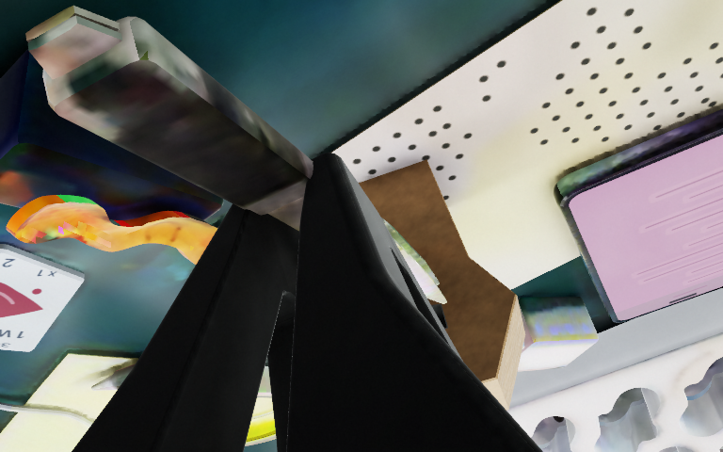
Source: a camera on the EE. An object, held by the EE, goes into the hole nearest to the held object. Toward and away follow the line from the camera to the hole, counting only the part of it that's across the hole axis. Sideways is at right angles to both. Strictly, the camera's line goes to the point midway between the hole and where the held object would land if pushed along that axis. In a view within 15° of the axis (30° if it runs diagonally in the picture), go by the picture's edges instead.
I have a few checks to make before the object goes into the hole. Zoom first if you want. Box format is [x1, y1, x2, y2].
[350, 190, 510, 350]
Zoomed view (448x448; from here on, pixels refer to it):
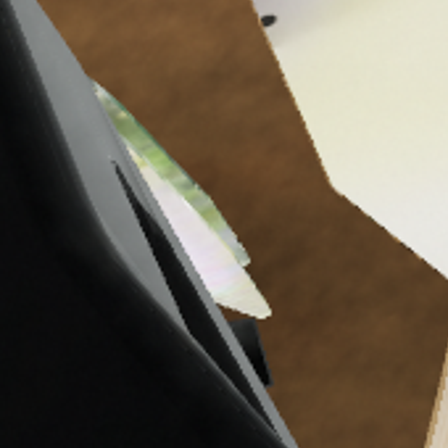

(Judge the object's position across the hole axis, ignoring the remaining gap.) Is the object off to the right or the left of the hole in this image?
The right

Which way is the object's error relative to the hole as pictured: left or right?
Right

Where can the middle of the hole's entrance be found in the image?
(230, 361)

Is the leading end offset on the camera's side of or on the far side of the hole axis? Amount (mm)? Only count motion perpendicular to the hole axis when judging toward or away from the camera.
Far side, 1.9 mm

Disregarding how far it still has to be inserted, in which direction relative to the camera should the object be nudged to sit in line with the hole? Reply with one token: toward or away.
toward

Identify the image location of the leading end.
(254, 286)

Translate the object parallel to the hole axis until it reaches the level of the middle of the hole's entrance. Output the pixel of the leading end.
(270, 322)

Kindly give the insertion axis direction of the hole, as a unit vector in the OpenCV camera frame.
[0.29, 0.49, 0.83]

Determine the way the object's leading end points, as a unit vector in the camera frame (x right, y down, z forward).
[0.30, 0.23, 0.93]

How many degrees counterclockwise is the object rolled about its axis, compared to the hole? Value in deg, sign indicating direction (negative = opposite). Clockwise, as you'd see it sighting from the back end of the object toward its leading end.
4

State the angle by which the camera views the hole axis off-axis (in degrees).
24°

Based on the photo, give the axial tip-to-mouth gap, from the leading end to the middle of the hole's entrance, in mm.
9.1 mm

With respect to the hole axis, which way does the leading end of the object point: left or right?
Right

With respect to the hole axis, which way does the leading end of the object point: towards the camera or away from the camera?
Away

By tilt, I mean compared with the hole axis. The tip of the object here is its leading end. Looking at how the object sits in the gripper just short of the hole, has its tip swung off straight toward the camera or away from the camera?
Its tip has swung 14° away from the camera.
